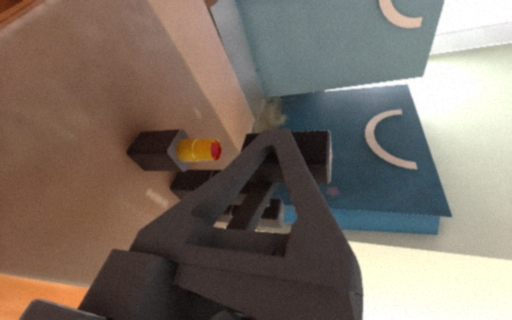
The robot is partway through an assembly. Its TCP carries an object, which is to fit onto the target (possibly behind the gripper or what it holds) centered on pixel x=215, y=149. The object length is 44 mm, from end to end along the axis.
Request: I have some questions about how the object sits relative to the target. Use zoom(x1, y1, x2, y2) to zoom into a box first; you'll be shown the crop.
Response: zoom(180, 60, 370, 250)
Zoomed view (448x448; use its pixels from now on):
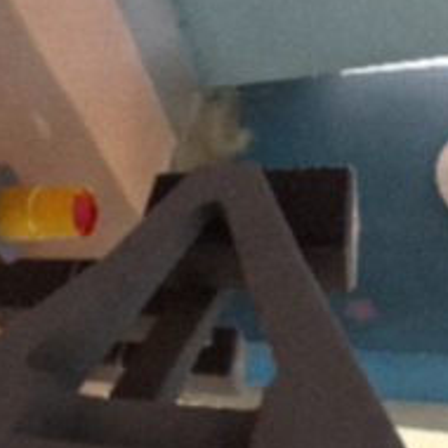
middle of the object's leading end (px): (161, 230)
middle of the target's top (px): (84, 211)
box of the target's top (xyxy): [70, 185, 97, 237]
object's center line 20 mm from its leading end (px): (243, 230)
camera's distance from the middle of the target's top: 13.6 cm
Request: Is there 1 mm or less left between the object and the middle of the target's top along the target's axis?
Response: no
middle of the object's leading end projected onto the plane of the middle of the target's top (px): (84, 230)
